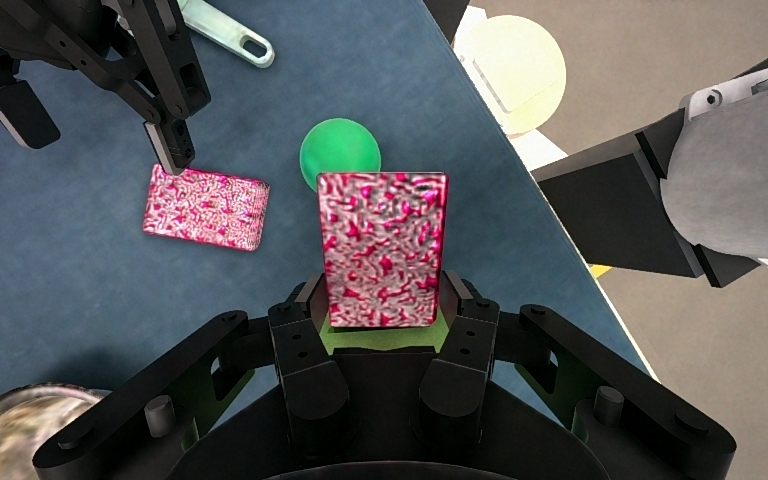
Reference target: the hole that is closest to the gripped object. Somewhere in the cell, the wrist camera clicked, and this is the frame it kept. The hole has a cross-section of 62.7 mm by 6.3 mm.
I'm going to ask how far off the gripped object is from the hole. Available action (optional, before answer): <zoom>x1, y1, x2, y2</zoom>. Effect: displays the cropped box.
<zoom>250, 100, 520, 370</zoom>
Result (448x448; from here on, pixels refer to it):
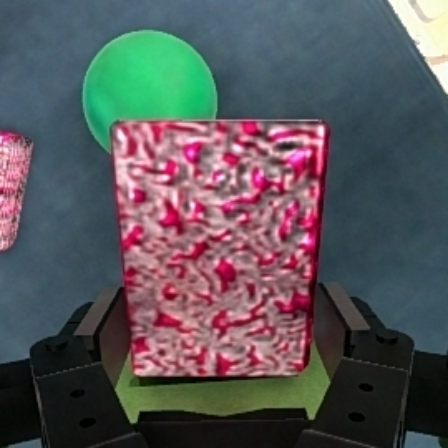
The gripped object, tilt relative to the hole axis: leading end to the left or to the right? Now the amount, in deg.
Left, 1°
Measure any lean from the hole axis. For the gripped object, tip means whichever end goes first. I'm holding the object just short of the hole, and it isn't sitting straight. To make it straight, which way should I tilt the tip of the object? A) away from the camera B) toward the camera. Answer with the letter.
A
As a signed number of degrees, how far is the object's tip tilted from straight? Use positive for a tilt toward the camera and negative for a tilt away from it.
+4°
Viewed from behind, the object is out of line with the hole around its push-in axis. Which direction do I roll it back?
Counterclockwise
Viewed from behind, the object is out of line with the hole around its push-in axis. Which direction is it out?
Clockwise
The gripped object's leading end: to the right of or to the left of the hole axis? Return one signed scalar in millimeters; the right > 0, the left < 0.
1.8
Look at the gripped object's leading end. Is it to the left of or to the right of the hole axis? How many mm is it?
Right, 1.8 mm
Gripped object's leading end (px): (222, 374)
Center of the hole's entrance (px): (217, 374)
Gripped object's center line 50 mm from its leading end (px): (221, 246)
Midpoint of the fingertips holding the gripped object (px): (221, 314)
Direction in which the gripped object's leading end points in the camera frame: [0.00, 0.91, 0.42]
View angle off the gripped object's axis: 49°
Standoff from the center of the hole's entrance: 2.5 mm
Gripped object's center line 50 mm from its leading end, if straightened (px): (219, 253)
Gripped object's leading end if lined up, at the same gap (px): (217, 369)
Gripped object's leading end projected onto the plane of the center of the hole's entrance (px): (222, 379)
